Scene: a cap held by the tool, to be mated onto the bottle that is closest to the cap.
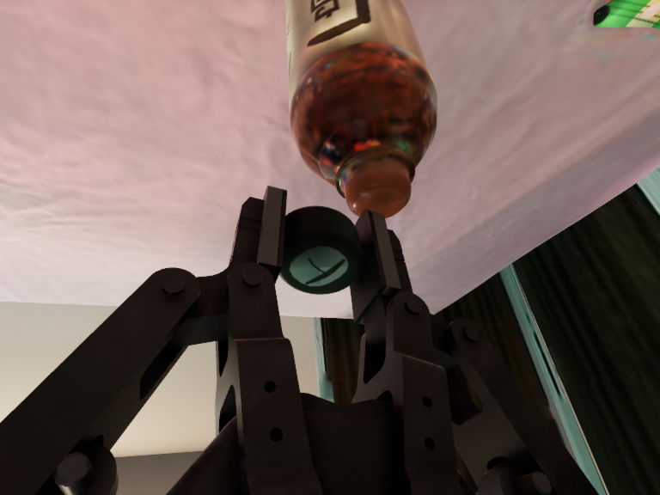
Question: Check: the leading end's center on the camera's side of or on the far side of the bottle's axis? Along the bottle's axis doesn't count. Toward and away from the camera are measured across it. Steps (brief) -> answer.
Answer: Leading end at [316, 236], bottle at [380, 206]
Gap along the axis ≈ 12.3 mm
Pushed straight on, it lands at [314, 210]
Its miss has a component of 6.9 px towards the camera
Scale that way ≈ 1.6 px/mm
Offset = 6.9 / 1.6 = 4.3 mm
Final answer: camera's side

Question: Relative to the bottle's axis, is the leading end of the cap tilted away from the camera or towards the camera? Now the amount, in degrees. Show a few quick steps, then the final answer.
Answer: If it were straight, the cap would be seen about 56° from end-on
It's seen about 41° from end-on
Its back end leans 56 - 41 = 15° towards the camera, so its leading end points away from the camera
Final answer: 15° away

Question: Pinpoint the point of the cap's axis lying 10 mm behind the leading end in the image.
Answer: [318, 255]

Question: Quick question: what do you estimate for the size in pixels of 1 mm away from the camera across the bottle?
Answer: 1.6

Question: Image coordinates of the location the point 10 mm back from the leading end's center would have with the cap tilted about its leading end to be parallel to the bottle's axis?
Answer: [319, 260]
